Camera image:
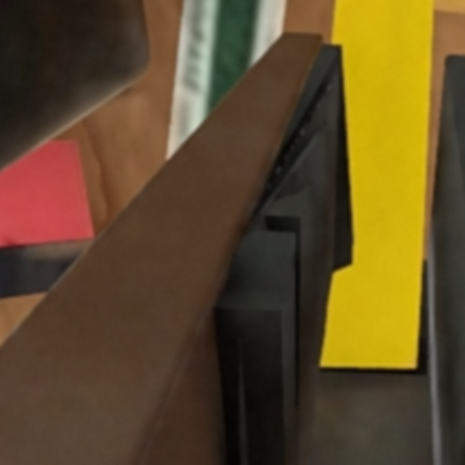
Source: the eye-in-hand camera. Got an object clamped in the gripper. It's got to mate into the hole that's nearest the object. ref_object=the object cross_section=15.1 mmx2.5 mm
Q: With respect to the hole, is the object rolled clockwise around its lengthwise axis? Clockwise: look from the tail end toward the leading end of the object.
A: No
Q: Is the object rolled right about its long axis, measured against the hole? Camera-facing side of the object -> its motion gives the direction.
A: Yes
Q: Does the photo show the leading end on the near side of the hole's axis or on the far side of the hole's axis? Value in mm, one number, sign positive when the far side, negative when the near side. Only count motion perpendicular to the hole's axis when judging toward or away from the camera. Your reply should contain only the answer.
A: -3.8
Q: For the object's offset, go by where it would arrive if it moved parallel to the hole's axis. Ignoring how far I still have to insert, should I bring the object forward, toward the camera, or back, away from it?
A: I should bring it back.
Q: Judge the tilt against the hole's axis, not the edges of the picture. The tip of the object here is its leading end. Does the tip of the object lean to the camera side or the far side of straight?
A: It leans to the camera side, by 11.0°.
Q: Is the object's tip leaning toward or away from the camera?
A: It's leaning toward the camera.
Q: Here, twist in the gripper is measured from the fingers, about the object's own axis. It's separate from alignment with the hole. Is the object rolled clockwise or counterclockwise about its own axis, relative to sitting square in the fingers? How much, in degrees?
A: 5.7° counterclockwise
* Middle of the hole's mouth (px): [362, 353]
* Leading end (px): [357, 359]
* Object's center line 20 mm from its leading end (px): [368, 227]
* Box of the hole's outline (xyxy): [293, 332, 428, 375]
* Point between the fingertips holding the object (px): [392, 155]
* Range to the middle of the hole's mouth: 9.3 cm
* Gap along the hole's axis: 4.3 mm
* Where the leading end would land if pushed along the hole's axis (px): [359, 379]
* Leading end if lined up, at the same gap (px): [361, 333]
